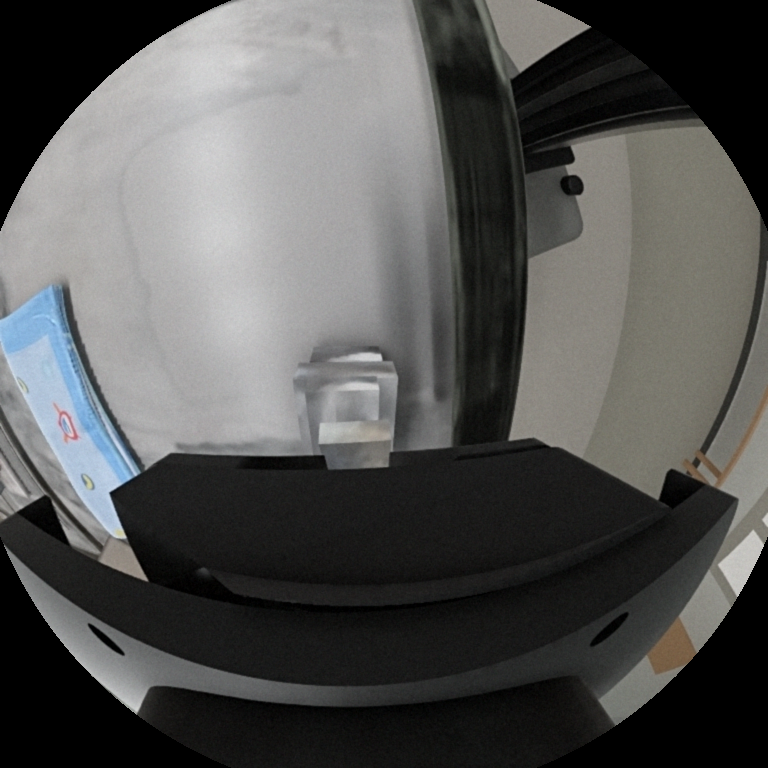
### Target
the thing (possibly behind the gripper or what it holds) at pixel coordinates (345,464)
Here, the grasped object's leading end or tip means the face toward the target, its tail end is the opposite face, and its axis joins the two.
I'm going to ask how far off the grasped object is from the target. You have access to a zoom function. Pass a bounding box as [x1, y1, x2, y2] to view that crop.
[150, 300, 460, 610]
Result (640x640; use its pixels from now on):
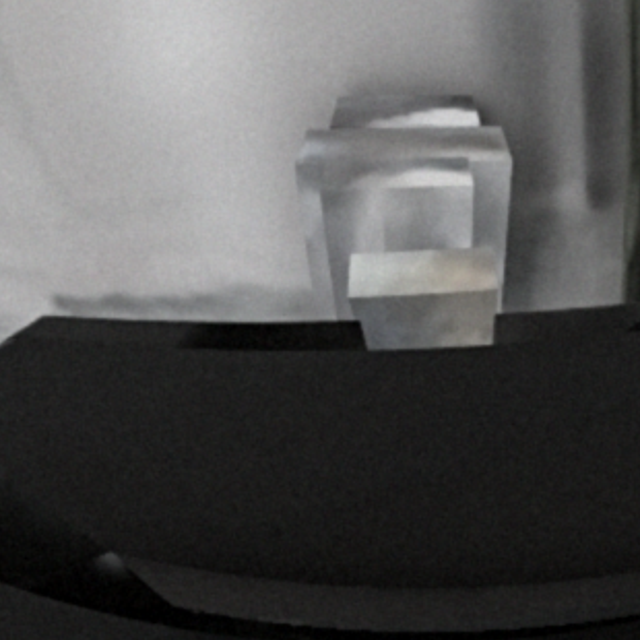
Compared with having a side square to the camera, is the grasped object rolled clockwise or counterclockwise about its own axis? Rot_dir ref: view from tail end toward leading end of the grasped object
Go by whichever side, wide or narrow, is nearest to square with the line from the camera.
counterclockwise
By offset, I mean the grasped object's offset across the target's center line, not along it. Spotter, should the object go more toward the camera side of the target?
No
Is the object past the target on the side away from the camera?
No
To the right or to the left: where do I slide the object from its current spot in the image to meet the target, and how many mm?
To the left, 5.4 mm
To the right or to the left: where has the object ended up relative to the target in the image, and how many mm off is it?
To the right, 5.4 mm
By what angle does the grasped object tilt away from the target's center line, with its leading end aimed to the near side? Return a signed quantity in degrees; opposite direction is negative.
+15
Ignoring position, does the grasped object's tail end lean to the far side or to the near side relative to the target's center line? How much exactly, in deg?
far side, 15 deg
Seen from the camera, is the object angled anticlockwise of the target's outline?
Yes
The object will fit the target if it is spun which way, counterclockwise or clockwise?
clockwise
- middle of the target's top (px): (404, 339)
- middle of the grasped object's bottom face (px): (429, 317)
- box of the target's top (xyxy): [317, 184, 474, 442]
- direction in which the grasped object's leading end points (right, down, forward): [-0.09, -0.69, 0.72]
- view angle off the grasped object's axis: 57 deg
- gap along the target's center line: 7.1 mm
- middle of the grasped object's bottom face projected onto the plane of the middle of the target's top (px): (428, 294)
